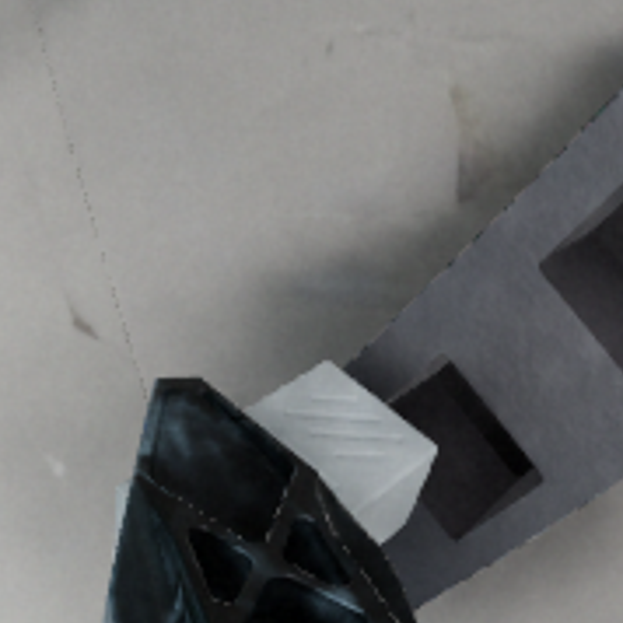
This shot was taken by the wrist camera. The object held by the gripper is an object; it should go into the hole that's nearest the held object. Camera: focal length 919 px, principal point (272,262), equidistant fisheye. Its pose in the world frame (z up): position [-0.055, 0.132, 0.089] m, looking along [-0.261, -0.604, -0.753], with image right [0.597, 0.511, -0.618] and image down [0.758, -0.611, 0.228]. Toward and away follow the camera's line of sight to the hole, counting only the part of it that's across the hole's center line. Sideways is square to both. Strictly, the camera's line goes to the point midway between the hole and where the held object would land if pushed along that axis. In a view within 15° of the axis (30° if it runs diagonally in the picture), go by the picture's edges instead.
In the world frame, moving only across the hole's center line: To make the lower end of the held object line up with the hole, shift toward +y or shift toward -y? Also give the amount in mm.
+y, 6.6 mm
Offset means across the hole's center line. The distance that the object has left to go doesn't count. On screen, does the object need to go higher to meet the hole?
No
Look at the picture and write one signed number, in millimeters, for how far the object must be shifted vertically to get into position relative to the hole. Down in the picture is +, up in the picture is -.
+7.4 mm
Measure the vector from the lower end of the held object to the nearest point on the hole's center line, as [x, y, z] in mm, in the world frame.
[7.5, 6.6, 0.0]
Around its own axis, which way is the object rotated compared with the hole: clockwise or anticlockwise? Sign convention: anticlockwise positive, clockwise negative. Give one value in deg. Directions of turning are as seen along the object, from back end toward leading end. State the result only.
20
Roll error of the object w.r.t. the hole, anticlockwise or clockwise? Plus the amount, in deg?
anticlockwise, 20°
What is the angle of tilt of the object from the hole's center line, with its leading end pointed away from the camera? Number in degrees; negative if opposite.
-11
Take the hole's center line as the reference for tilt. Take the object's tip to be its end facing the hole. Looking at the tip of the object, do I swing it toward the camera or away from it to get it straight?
Away
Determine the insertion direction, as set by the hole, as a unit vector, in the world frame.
[0.00, 0.00, -1.00]
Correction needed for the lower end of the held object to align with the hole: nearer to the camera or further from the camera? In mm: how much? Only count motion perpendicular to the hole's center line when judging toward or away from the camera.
nearer, 6.8 mm
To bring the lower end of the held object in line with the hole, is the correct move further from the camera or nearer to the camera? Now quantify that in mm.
nearer, 6.8 mm
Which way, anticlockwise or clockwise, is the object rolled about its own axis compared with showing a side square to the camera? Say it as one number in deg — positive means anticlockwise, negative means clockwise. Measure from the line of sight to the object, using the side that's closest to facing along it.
23
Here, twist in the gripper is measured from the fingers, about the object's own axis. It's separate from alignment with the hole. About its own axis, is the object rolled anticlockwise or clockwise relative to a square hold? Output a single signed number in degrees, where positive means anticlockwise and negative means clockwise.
6
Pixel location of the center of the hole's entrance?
(449,451)
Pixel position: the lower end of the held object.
(368,442)
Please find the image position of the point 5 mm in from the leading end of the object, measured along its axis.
(343,460)
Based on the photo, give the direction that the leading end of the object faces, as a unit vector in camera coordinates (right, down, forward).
[0.70, -0.34, 0.62]
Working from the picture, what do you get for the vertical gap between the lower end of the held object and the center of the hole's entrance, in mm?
4.0 mm
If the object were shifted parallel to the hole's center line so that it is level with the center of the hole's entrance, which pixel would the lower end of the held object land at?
(384,431)
